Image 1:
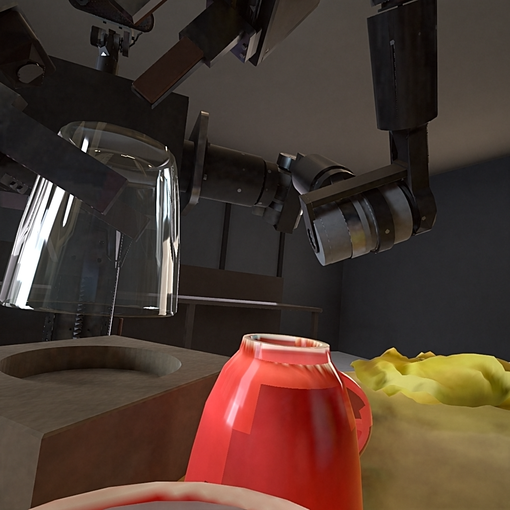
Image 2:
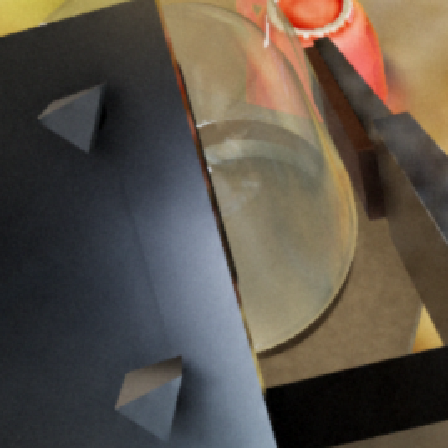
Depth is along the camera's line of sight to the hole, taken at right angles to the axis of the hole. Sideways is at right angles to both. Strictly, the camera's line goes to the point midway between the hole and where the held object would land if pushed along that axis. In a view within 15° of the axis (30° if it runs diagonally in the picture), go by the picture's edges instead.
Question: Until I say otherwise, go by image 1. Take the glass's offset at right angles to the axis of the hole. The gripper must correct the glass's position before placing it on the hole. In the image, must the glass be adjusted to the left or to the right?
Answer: To the right

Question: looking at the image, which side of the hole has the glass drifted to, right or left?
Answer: left
